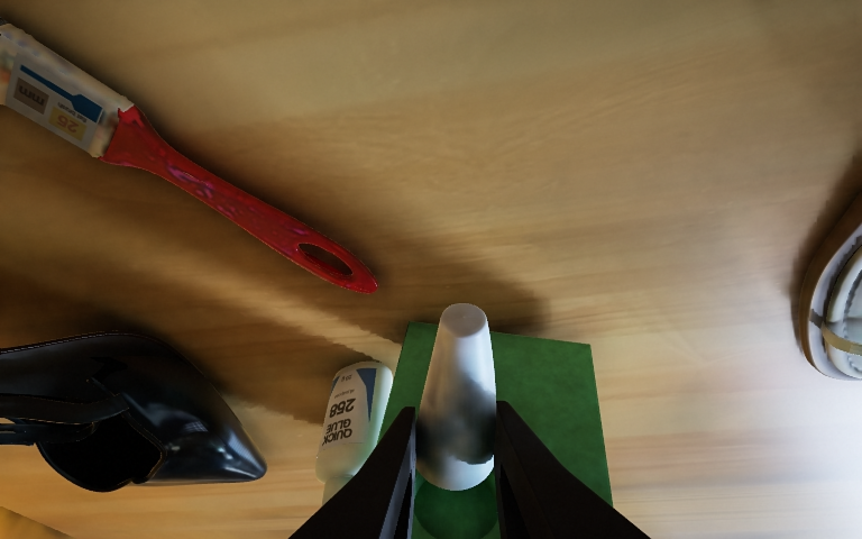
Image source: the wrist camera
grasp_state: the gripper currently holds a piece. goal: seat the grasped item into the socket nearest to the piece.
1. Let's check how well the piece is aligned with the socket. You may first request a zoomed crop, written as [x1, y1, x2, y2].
[290, 179, 650, 539]
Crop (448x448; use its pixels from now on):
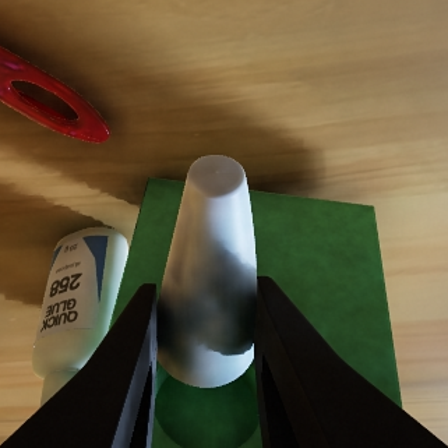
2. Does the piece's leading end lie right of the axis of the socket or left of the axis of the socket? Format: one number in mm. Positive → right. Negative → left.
-2.4
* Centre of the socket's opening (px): [207, 394]
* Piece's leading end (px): [203, 337]
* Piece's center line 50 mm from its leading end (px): [214, 199]
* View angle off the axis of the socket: 20 deg
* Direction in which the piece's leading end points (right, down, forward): [0.00, 0.73, 0.68]
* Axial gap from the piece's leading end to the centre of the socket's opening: 30.0 mm
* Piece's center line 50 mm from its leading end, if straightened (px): [216, 198]
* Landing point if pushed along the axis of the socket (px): [198, 389]
